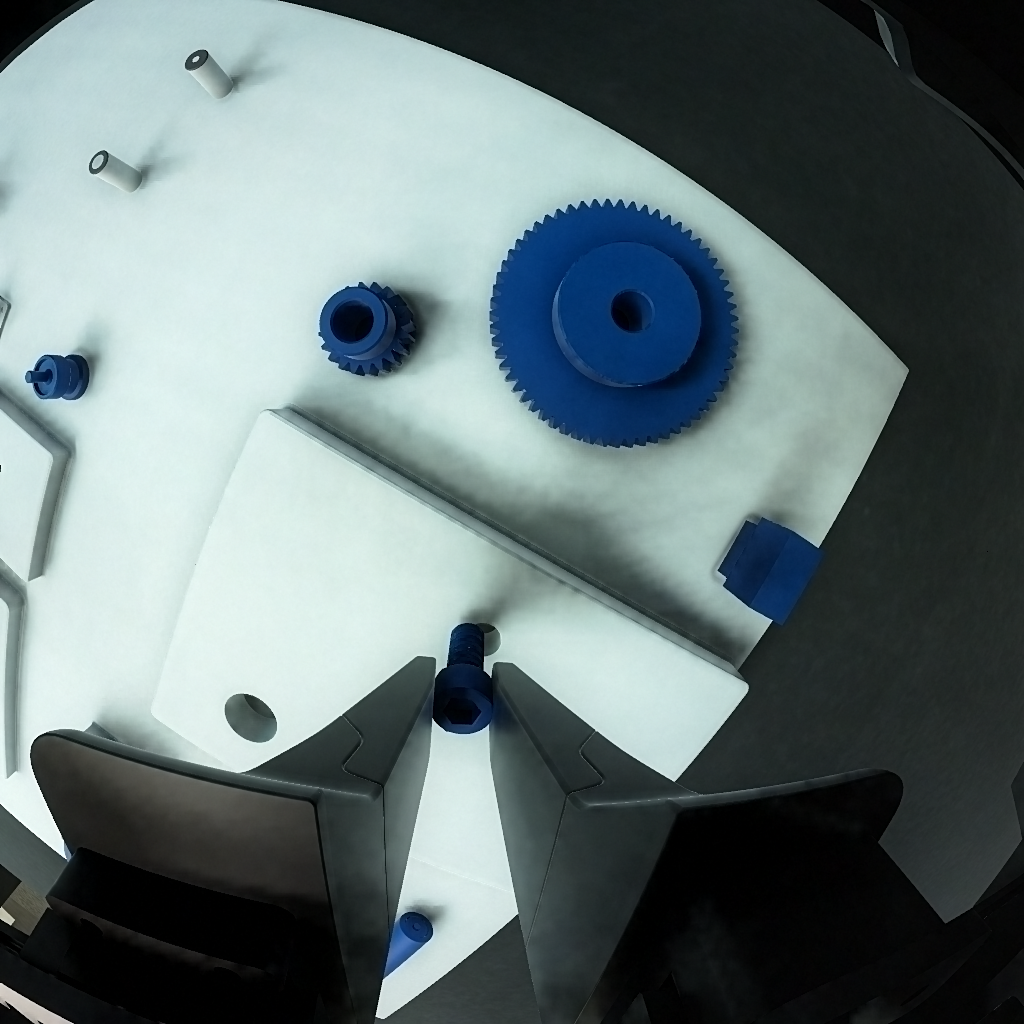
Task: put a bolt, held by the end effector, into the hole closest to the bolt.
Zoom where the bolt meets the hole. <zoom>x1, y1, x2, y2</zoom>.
<zoom>400, 570, 550, 720</zoom>
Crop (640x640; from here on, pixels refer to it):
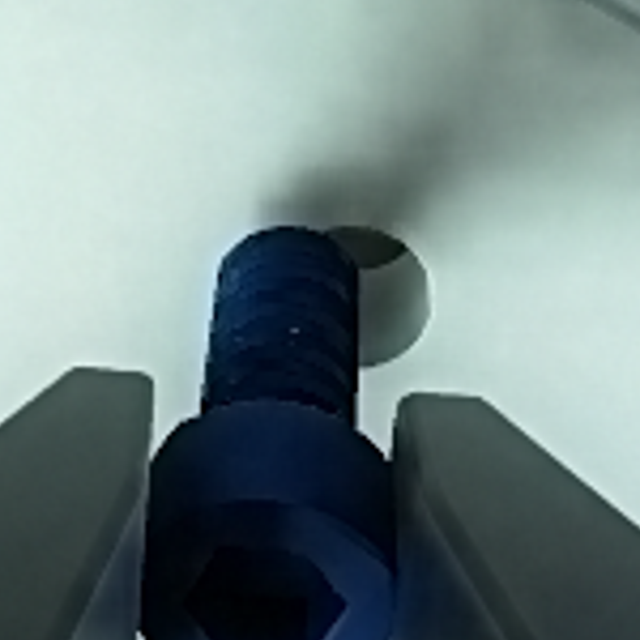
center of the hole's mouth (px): (353, 299)
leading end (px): (288, 280)
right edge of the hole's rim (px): (431, 303)
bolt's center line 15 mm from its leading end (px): (276, 436)
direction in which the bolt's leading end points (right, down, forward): [-0.03, -0.32, 0.95]
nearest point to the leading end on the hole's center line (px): (352, 320)
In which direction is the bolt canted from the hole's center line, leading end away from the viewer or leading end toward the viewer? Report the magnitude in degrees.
8° toward
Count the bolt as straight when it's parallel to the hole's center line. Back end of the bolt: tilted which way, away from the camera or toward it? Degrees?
Away from the camera, 8°
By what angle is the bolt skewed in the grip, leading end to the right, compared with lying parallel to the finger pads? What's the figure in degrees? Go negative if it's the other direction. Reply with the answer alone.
3
